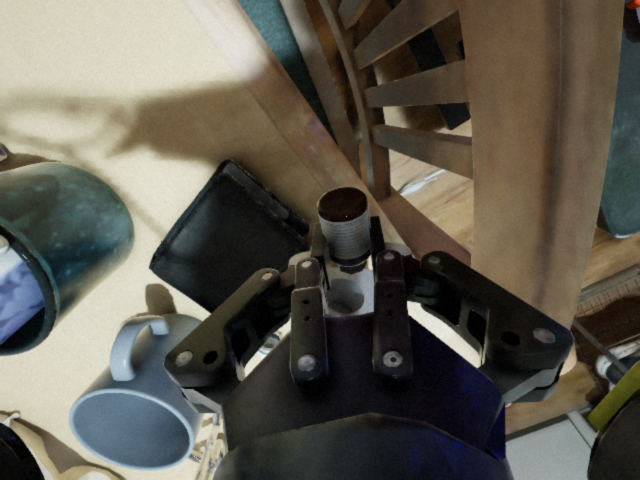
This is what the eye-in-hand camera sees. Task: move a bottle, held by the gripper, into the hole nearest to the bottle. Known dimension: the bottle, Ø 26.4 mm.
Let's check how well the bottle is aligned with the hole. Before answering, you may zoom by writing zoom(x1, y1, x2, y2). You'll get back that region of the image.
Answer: zoom(260, 150, 420, 310)
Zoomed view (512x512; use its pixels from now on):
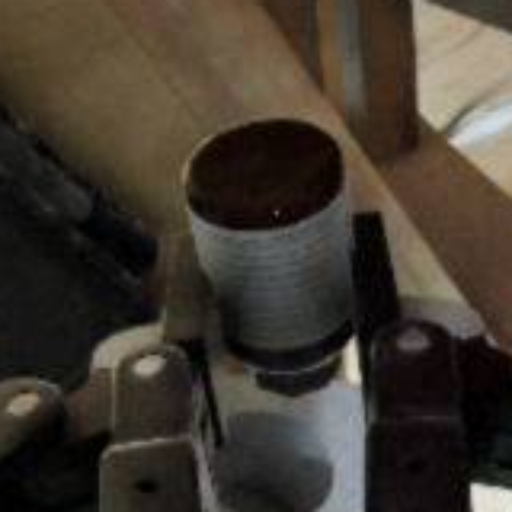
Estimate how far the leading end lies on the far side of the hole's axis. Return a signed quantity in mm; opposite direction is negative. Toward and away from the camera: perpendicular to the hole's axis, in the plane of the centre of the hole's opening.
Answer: 0
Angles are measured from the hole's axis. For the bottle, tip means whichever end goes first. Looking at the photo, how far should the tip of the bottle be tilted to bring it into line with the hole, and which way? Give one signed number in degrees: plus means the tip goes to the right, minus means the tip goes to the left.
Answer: -17°
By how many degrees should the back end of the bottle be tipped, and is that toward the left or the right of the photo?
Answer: 17°, toward the right.
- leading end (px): (294, 362)
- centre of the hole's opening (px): (266, 464)
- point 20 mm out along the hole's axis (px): (283, 406)
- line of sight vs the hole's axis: 37°
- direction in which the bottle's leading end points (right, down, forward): [0.18, 0.73, 0.66]
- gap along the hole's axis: 33 mm
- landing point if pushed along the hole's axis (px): (265, 463)
